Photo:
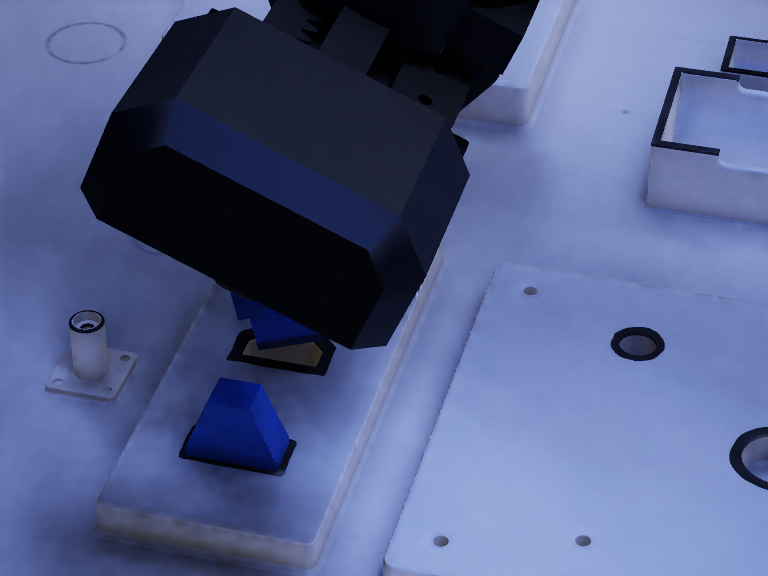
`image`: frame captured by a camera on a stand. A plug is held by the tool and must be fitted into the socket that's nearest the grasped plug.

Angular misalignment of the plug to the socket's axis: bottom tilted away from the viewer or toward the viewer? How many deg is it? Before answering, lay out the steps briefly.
Bottom at (294, 335)
10 mm back along its center line: (284, 300)
If it were straight, that would be at (293, 301)
The difference has a component of 2.5 px away from the viewer
At about 2.65 px/mm, that's 2.5 / 2.65 = 0.9 mm
Its top leans asin(0.9 / 10) = 5° that way, so its bottom points toward the viewer
Answer: Toward, 5 deg
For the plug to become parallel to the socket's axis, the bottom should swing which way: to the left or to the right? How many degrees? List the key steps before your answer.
Bottom at (294, 335)
10 mm back along its center line: (284, 300)
If it were straight, that would be at (293, 301)
The difference has a component of 8.6 px to the left
At about 4.33 px/mm, that's 8.6 / 4.33 = 2.0 mm
Its top leans asin(2.0 / 10) = 12° that way, so its bottom points to the right
Answer: Left, 12 deg
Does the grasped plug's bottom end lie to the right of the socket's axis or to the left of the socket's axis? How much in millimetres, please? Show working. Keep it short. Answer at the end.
Bottom at (294, 335), socket at (285, 348)
Gap along the axis ≈ 5.2 mm
Pushed straight in, it lands at (295, 352)
Its miss has a component of 10.0 px to the right
Scale that way ≈ 4.26 px/mm
Offset = 10.0 / 4.26 = 2.3 mm
Answer: Right, 2.3 mm
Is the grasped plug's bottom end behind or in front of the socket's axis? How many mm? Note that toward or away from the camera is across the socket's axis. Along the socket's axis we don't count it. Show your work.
Bottom at (294, 335), socket at (285, 348)
Gap along the axis ≈ 5.2 mm
Pushed straight in, it lands at (295, 352)
Its miss has a component of 4.6 px toward the viewer
Scale that way ≈ 2.68 px/mm
Offset = 4.6 / 2.68 = 1.7 mm
Answer: In front, 1.7 mm
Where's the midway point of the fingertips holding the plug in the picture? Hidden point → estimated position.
(248, 274)
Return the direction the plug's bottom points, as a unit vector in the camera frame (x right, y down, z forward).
[0.20, 0.82, 0.53]
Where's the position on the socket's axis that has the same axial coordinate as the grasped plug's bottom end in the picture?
(284, 331)
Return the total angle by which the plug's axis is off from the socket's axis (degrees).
13 deg
